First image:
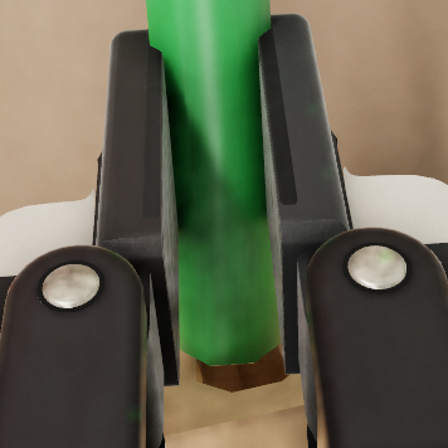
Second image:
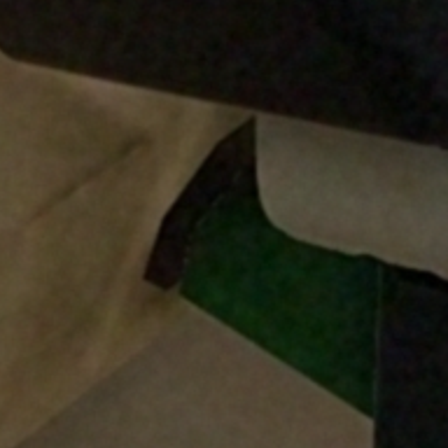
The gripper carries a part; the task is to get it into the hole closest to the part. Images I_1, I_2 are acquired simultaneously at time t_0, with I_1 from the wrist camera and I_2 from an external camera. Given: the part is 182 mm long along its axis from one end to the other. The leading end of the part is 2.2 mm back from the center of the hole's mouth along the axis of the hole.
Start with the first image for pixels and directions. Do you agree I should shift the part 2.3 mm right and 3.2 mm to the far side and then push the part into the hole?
Not yet. That move goes the wrong way. Tilt the part's tail end 9.5 deg left and 8.0 deg to the far side, pivoting on its leading end. Shift the part 2.3 mm right and 3.2 mm to the near side. Then slide it straight in.
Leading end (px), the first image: (229, 333)
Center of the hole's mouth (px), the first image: (253, 355)
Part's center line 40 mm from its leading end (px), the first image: (210, 50)
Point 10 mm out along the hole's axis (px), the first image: (235, 287)
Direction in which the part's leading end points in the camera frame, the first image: [0.07, 0.92, 0.38]
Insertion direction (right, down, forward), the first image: [0.24, 0.94, 0.25]
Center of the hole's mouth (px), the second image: (217, 200)
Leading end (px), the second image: (251, 227)
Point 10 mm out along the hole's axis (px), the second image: (334, 264)
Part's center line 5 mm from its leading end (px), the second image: (302, 257)
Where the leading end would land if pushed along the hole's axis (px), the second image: (227, 214)
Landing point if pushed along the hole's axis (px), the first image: (233, 348)
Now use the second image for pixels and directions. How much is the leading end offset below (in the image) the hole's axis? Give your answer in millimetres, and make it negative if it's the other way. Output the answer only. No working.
0.5
